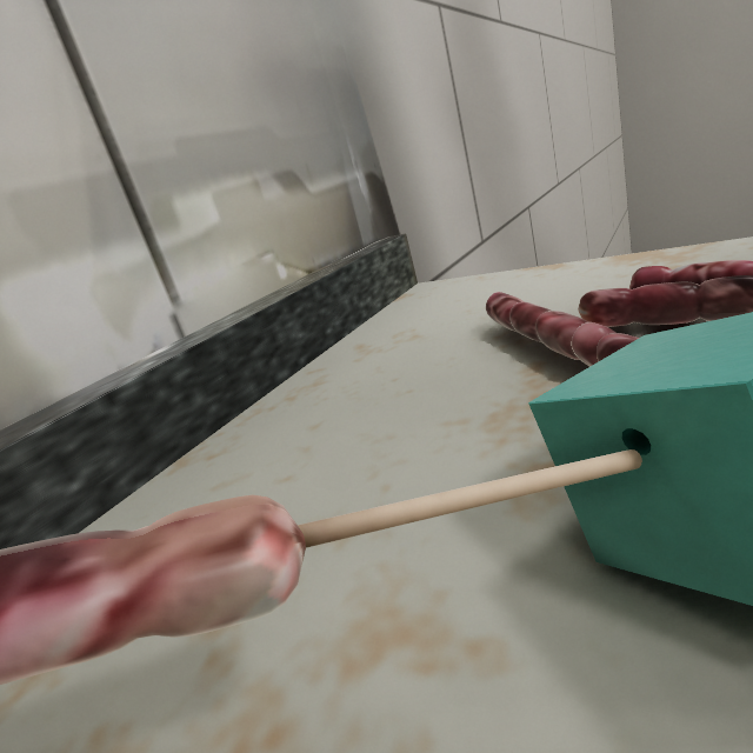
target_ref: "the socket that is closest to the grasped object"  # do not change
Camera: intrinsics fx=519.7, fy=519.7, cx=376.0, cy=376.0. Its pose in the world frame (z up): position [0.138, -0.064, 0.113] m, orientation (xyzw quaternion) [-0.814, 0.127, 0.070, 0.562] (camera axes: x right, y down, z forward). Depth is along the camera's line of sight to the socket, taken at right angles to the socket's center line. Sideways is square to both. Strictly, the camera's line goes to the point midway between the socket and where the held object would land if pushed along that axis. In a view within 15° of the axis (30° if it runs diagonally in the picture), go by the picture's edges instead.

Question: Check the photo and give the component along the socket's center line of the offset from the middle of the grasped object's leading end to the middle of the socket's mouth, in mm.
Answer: 2.9 mm
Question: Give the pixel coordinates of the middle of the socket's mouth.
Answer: [636, 441]
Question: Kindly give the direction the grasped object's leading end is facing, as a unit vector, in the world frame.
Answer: [0.96, 0.18, -0.20]
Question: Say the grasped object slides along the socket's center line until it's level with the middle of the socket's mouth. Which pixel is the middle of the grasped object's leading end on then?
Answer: [644, 452]
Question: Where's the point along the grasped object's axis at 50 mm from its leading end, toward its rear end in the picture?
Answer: [419, 511]
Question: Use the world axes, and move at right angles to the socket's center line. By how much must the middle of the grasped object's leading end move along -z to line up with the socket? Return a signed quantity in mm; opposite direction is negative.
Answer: -2.0
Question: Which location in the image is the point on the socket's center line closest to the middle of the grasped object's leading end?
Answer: [627, 447]
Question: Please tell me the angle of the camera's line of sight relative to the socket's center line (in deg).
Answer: 47 degrees
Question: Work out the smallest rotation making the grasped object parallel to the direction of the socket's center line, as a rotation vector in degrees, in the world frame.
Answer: [5, -11, 12]
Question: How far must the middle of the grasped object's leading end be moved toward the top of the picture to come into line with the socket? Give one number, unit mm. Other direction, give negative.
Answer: 2.8
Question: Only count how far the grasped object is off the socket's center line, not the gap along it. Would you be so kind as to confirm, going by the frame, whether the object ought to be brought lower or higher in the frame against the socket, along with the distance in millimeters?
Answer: Higher, 2.8 mm
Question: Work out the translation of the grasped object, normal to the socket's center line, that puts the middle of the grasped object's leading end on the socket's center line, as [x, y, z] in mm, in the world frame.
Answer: [-0.8, 1.7, 2.0]
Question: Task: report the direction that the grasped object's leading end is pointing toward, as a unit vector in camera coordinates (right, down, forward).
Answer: [0.95, -0.16, 0.27]
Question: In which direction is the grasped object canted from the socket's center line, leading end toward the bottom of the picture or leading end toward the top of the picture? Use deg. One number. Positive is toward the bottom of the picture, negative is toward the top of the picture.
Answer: 17
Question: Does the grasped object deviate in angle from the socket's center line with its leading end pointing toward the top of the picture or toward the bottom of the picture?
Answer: Down
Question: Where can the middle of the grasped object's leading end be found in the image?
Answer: [636, 458]
